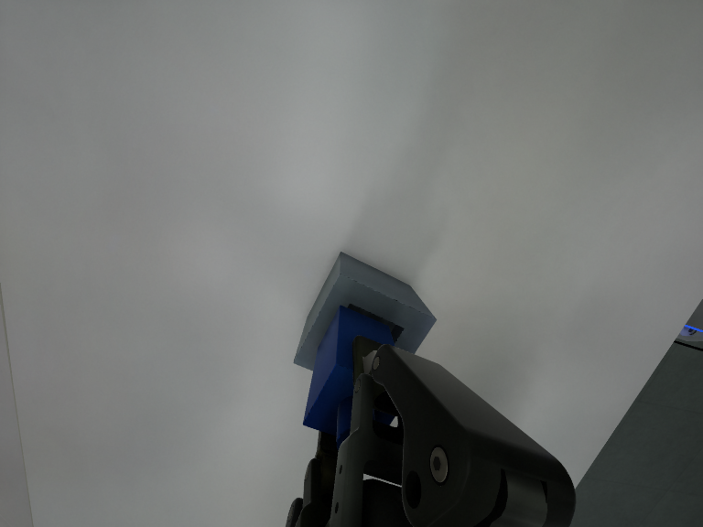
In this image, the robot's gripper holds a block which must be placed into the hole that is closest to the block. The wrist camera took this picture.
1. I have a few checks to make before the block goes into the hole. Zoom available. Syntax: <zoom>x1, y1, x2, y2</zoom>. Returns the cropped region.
<zoom>280, 240, 450, 410</zoom>
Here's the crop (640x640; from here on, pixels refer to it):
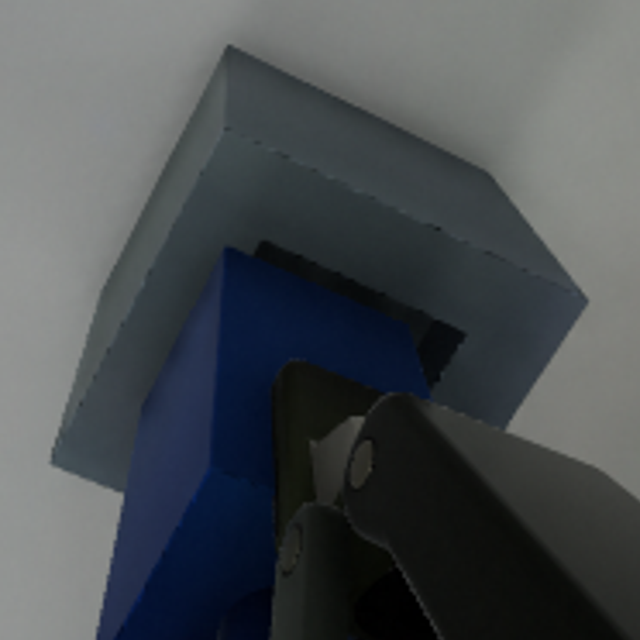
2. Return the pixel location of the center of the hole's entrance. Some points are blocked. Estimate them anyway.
(312,380)
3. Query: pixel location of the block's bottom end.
(273,366)
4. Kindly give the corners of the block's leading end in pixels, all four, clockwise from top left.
(225,243), (409,324), (317,480), (140,408)
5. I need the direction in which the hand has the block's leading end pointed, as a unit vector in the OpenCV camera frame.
[-0.02, -0.27, 0.96]
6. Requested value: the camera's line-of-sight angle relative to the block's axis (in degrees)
33°
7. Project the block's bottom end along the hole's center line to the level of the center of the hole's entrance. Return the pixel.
(273,365)
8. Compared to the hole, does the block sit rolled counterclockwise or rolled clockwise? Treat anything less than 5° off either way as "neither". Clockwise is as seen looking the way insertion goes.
neither
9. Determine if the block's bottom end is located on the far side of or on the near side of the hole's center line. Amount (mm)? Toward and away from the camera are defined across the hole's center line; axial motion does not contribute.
Near side, 5 mm
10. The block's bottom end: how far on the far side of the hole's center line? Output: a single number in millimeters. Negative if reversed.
-5
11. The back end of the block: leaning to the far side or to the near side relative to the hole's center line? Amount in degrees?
0°
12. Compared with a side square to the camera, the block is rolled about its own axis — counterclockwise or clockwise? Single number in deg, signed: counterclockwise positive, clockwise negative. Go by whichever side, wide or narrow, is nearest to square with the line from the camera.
-28
